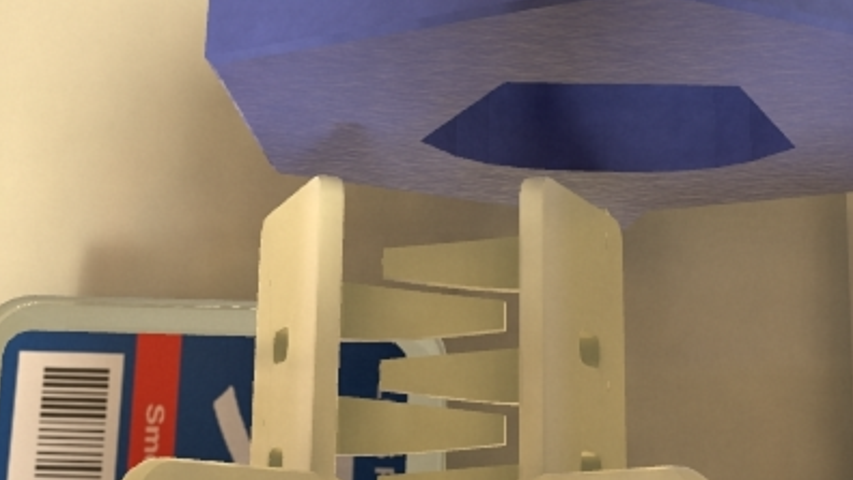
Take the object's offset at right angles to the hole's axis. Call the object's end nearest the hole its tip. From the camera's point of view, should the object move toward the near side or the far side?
Toward the far side.

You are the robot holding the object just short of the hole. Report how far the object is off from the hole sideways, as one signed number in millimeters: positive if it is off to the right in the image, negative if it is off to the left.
-15.4 mm

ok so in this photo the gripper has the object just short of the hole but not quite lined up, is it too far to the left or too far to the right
too far to the left

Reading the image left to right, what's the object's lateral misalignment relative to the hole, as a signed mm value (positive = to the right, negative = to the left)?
-15.4 mm
